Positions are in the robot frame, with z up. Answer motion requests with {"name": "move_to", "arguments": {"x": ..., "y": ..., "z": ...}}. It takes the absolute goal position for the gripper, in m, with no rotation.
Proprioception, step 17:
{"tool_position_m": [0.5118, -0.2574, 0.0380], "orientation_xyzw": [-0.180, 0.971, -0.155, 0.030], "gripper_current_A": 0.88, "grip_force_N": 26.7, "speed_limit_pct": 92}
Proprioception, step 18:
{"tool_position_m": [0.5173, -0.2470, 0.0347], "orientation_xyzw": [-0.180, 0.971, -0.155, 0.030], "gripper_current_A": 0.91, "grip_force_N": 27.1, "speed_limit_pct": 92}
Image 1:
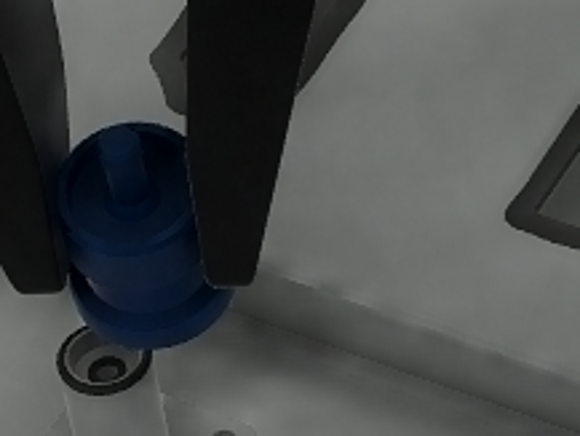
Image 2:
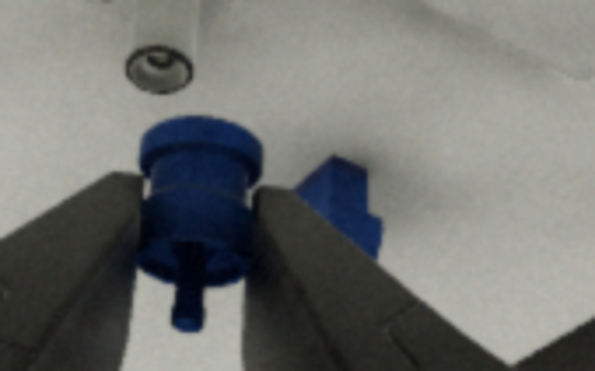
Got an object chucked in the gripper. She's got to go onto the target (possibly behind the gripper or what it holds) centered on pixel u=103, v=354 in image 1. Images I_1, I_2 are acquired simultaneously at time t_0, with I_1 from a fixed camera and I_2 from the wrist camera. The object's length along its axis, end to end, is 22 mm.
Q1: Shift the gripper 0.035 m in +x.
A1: {"name": "move_to", "arguments": {"x": 0.5523, "y": -0.2470, "z": 0.0347}}
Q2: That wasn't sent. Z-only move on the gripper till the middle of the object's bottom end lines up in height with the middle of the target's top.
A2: {"name": "move_to", "arguments": {"x": 0.5173, "y": -0.2470, "z": 0.0246}}
